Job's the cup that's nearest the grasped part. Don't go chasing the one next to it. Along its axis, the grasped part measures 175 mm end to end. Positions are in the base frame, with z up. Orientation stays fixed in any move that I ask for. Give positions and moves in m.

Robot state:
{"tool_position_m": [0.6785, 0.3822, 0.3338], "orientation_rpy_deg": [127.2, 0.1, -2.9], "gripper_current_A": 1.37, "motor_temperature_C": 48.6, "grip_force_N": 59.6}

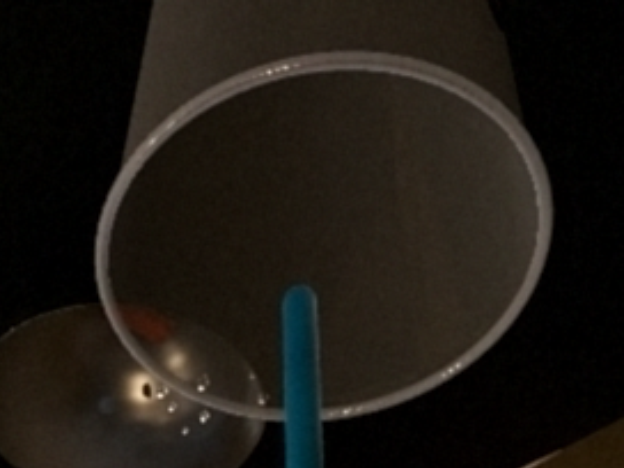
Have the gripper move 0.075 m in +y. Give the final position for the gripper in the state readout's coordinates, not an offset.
[0.6785, 0.4572, 0.3338]

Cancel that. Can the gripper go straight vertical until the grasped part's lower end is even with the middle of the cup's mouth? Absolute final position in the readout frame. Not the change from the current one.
[0.6785, 0.3822, 0.3280]
